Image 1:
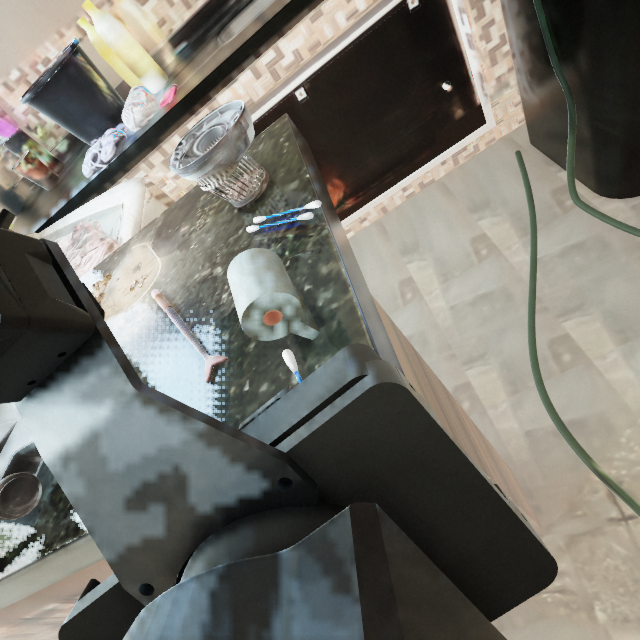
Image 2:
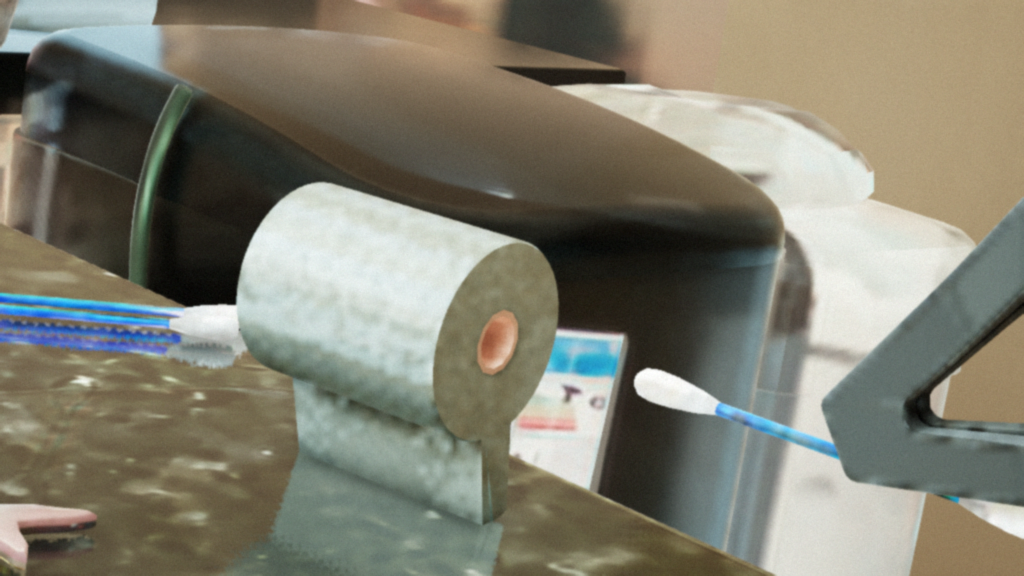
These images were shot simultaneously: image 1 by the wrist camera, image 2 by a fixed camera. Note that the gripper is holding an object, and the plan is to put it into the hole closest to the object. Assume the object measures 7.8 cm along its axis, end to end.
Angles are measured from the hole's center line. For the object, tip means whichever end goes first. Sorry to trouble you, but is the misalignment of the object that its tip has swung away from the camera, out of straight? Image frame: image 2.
No
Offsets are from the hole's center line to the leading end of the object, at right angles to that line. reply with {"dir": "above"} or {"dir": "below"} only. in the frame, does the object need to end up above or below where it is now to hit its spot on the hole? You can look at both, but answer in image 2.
{"dir": "below"}
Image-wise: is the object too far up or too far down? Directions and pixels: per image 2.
Too far up
